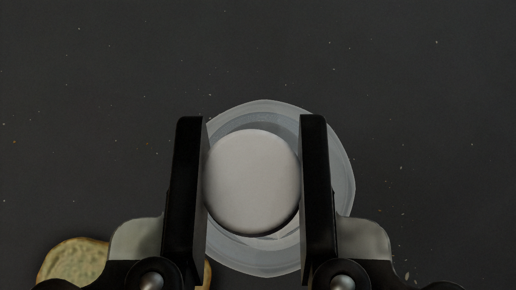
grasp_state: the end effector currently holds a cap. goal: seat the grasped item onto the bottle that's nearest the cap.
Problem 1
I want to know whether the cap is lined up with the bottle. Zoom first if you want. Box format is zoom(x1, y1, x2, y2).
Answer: zoom(180, 120, 350, 290)
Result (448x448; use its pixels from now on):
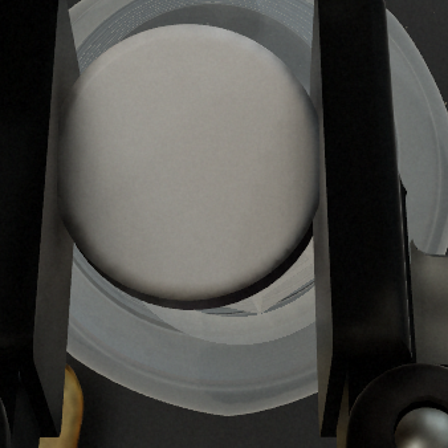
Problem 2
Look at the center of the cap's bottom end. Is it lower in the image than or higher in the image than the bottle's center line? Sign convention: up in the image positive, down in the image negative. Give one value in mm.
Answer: 4.1
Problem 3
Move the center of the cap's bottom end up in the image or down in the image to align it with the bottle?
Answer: Down
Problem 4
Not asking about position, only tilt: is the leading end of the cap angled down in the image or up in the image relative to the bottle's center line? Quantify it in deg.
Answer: 8° down
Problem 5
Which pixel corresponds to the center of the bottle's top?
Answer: (239, 211)
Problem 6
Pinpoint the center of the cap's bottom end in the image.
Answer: (192, 173)
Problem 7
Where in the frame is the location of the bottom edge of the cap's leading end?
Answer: (191, 310)
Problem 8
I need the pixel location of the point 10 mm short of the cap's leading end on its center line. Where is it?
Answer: (189, 165)
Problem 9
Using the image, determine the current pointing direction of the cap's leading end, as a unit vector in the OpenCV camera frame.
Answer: [0.02, 0.15, 0.99]
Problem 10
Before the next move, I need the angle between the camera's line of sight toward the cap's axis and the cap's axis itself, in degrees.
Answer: 5
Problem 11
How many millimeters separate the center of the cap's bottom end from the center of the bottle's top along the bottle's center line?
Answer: Can't tell exactly when looking along the axis: probably 0 to 5 mm. A side view would settle it.
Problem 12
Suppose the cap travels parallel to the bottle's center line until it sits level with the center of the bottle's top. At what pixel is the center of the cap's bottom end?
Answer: (192, 171)
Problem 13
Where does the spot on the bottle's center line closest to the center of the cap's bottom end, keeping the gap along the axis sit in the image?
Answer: (240, 213)
